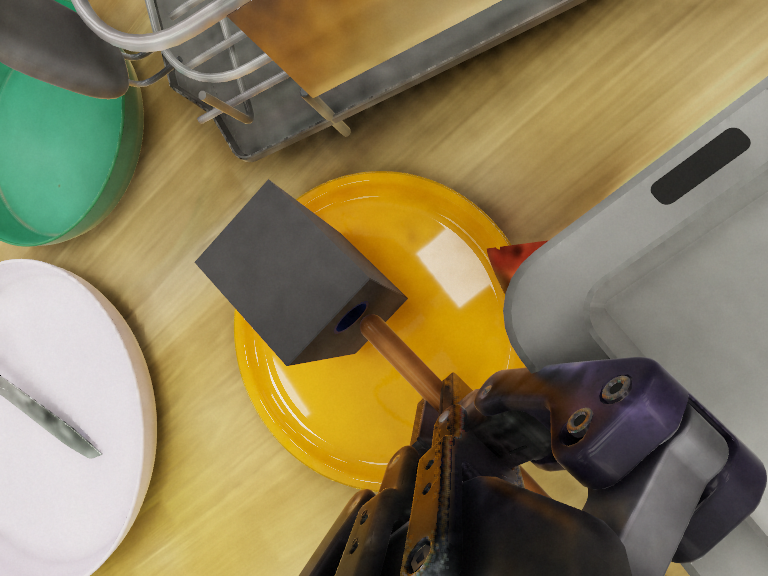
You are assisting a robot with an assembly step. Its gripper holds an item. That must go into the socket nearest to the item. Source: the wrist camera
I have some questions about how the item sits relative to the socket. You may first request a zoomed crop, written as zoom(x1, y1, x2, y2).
zoom(300, 290, 440, 430)
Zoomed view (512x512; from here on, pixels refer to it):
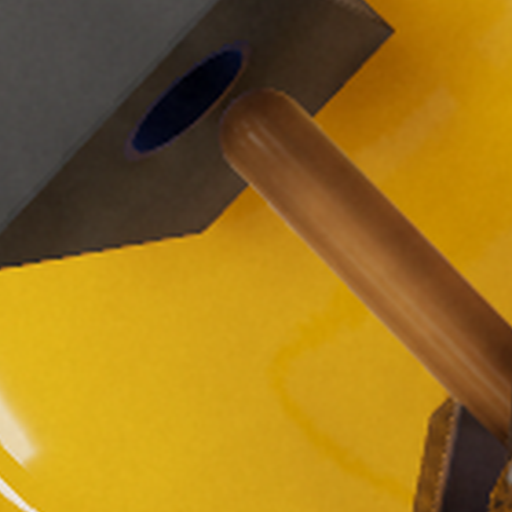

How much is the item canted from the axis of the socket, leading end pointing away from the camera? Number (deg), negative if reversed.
-8

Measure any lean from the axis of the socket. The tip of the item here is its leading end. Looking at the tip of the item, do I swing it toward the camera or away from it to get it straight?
Away

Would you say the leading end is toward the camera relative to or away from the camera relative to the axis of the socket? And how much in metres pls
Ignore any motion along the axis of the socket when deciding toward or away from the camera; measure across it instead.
away, 0.0050 m

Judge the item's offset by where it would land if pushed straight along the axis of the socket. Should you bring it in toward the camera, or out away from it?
In toward the camera
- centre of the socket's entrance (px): (189, 101)
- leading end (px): (232, 101)
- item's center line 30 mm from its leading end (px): (416, 292)
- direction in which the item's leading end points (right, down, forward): [-0.70, -0.71, 0.10]
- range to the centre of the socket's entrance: 16.6 cm
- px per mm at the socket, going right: 9.0
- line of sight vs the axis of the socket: 77°
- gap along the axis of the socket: 0.0024 m
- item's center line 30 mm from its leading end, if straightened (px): (419, 290)
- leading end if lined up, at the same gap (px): (203, 116)
